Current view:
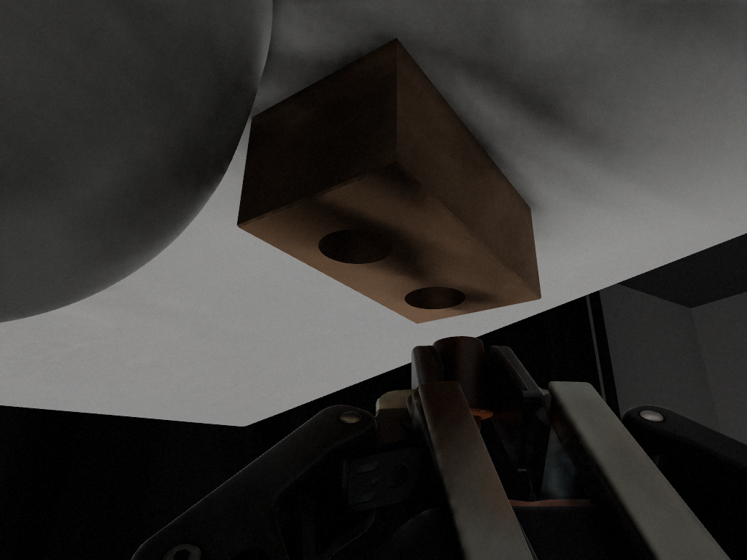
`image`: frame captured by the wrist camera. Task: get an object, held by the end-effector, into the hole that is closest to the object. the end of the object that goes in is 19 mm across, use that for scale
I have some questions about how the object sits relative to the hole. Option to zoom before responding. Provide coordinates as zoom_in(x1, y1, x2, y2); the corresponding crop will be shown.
zoom_in(340, 230, 520, 410)
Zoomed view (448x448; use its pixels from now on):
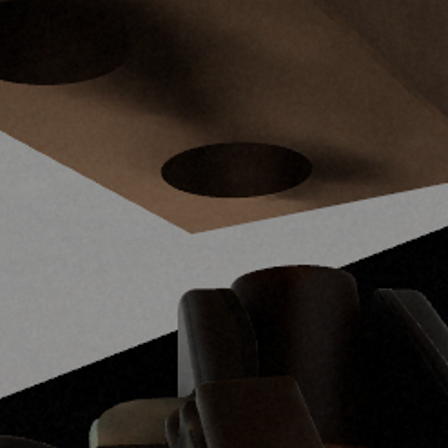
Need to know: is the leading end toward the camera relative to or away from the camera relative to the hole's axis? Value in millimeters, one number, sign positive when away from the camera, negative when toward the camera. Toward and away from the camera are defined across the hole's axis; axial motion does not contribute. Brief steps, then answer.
Leading end at (292, 283), hole at (236, 171)
Gap along the axis ≈ 15.8 mm
Pushed straight in, it lands at (287, 175)
Its miss has a component of 5.2 px away from the camera
Scale that way ≈ 2.62 px/mm
Offset = 5.2 / 2.62 = 2.0 mm
So: +2.0
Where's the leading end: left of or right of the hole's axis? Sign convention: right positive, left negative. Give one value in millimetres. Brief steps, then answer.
Leading end at (292, 283), hole at (236, 171)
Gap along the axis ≈ 15.8 mm
Pushed straight in, it lands at (287, 175)
Its miss has a component of 50.6 px right
Scale that way ≈ 7.21 px/mm
Offset = 50.6 / 7.21 = 7.0 mm
So: +7.0
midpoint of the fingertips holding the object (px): (301, 358)
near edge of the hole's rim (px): (233, 142)
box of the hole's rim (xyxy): [161, 142, 312, 197]
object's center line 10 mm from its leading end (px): (298, 356)
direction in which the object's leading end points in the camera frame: [-0.01, -0.91, 0.41]
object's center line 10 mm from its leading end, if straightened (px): (296, 356)
